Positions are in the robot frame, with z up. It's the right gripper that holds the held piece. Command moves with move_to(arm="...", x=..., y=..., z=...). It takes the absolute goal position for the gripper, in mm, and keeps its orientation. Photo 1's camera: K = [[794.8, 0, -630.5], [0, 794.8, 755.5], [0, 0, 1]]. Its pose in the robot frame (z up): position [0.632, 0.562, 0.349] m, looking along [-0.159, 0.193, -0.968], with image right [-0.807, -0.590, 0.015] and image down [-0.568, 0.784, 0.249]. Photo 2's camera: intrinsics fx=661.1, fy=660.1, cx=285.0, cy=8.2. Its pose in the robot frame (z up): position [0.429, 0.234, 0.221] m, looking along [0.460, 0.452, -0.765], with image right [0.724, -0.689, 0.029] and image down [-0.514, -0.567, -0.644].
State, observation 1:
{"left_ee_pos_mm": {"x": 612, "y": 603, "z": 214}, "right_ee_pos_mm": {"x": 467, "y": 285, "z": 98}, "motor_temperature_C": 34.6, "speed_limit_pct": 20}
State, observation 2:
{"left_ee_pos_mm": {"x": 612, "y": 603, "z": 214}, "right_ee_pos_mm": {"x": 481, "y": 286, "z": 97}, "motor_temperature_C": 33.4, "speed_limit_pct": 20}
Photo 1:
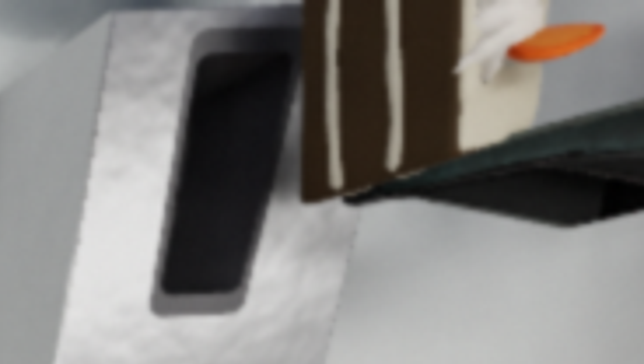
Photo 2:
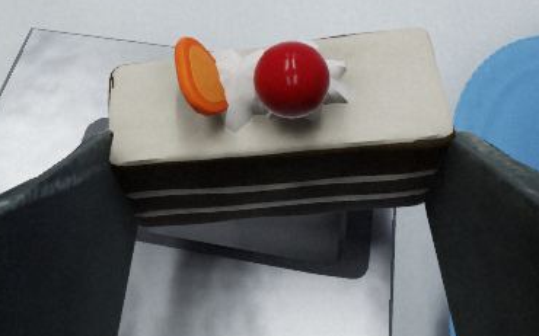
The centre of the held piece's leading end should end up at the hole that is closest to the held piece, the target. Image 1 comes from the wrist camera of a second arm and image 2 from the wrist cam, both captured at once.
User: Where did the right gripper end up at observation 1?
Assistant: {"x": 467, "y": 285, "z": 98}
